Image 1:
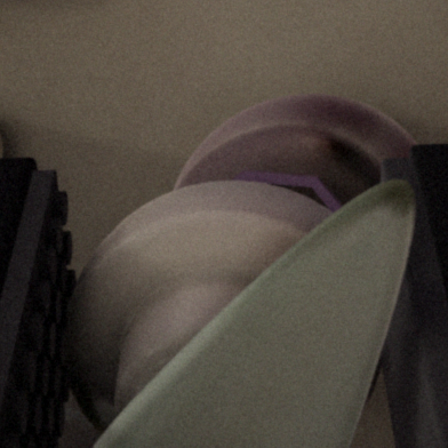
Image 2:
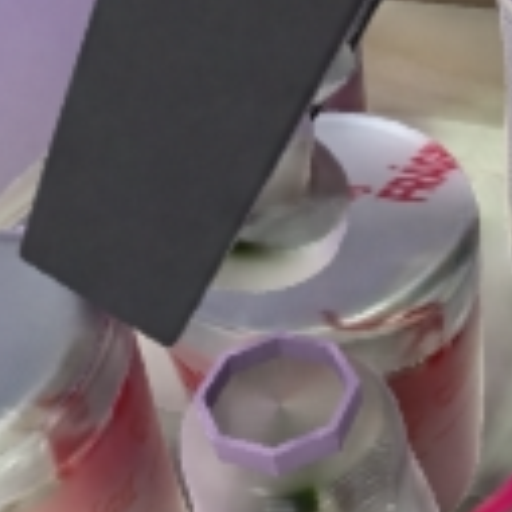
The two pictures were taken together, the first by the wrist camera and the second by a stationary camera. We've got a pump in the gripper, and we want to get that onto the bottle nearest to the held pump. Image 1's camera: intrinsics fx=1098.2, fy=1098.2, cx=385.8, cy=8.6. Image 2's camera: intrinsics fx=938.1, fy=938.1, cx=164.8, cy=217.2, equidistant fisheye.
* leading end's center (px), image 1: [234, 312]
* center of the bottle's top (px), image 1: [271, 266]
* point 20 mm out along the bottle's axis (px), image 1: [253, 290]
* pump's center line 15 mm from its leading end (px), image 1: [226, 404]
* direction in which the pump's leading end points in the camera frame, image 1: [-0.09, -0.29, 0.95]
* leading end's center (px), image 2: [226, 211]
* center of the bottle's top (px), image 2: [275, 388]
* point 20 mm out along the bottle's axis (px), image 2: [251, 296]
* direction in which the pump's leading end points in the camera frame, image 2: [-0.13, 0.75, 0.65]
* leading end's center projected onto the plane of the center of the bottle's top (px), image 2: [274, 389]
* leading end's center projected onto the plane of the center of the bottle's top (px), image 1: [270, 265]
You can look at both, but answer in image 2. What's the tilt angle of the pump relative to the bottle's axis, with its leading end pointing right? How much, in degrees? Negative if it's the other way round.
-22
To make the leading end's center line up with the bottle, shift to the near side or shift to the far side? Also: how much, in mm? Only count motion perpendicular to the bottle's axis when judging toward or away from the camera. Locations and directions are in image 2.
0.0 mm
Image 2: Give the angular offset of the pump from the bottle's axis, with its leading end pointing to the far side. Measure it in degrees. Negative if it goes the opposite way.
7
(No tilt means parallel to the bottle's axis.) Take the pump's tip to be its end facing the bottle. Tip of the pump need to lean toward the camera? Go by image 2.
Yes
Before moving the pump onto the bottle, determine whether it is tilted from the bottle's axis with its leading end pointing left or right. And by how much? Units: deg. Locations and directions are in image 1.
left, 5°
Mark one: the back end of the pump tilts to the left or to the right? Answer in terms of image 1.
right
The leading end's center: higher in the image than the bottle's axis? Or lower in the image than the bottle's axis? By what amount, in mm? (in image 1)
higher, 0.2 mm
